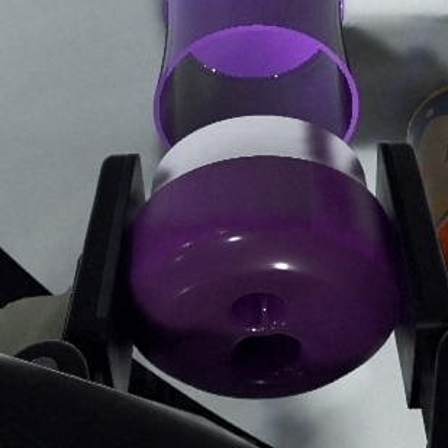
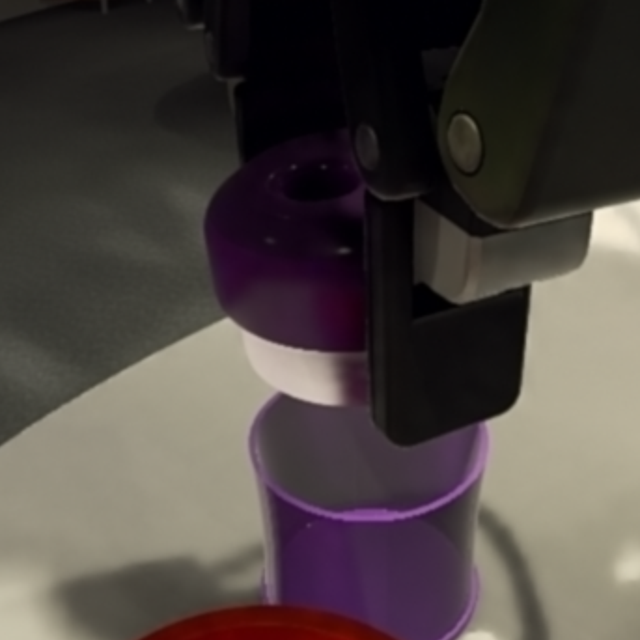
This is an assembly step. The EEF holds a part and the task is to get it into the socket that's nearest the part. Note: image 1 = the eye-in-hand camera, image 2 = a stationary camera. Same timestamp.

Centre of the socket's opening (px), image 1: (256, 111)
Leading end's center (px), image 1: (259, 193)
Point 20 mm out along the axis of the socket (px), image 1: (257, 180)
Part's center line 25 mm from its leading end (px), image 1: (262, 319)
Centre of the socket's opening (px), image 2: (368, 434)
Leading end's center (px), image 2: (366, 327)
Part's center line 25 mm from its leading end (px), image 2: (354, 188)
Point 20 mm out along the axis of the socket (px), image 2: (368, 341)
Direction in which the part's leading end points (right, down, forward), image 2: [0.02, 0.77, 0.64]
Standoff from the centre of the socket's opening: 23.1 mm
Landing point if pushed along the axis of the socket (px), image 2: (366, 436)
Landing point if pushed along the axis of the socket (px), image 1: (257, 113)
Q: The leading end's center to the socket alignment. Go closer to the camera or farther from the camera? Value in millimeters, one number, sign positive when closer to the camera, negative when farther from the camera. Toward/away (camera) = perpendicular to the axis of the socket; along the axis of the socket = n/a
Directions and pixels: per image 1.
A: 0.5
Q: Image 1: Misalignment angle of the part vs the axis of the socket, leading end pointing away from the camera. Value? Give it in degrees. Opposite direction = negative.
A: -5
